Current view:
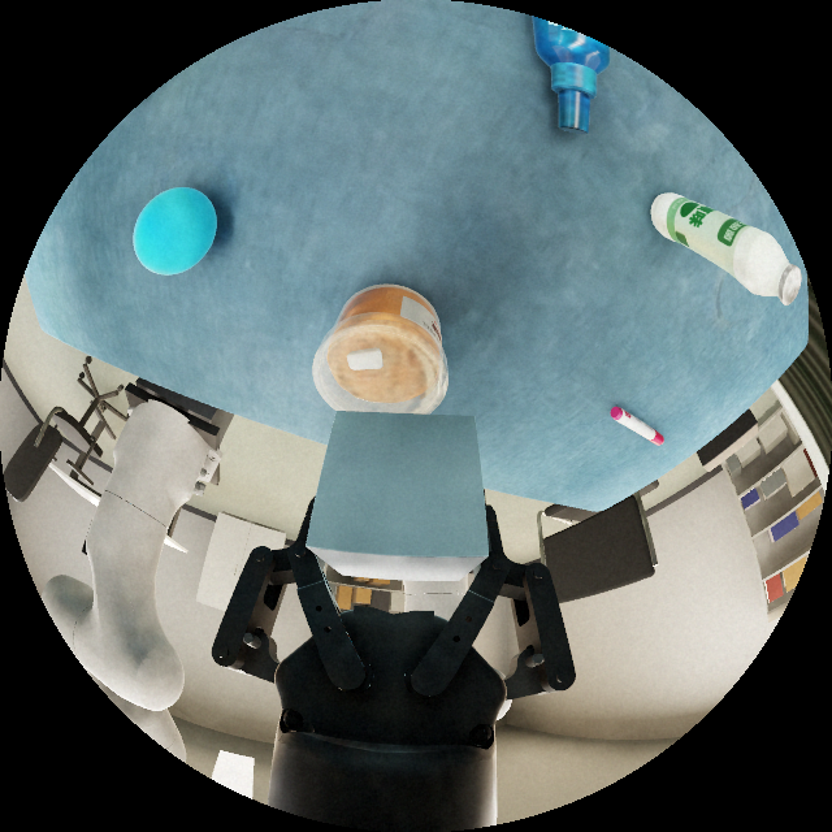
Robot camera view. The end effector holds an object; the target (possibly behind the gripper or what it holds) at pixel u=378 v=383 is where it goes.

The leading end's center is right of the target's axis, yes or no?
Yes
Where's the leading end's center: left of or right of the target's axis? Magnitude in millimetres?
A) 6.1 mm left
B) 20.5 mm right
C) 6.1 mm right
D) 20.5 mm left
B
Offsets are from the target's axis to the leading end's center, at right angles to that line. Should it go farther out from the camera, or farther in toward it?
Farther in toward the camera, 18.1 mm.
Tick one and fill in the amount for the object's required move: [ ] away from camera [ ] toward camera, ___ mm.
Toward camera, 18.1 mm
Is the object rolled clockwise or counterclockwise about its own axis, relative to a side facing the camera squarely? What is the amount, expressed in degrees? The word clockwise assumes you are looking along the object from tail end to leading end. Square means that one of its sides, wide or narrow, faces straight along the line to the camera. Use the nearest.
2° counterclockwise
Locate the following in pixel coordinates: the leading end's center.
(405, 451)
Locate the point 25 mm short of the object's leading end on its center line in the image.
(403, 489)
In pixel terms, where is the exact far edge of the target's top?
(376, 426)
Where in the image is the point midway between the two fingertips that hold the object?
(403, 501)
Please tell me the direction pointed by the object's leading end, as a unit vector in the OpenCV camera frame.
[0.03, -0.76, 0.65]
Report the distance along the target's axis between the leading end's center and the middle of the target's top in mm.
35.4 mm
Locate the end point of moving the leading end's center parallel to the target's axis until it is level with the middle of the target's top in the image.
(408, 407)
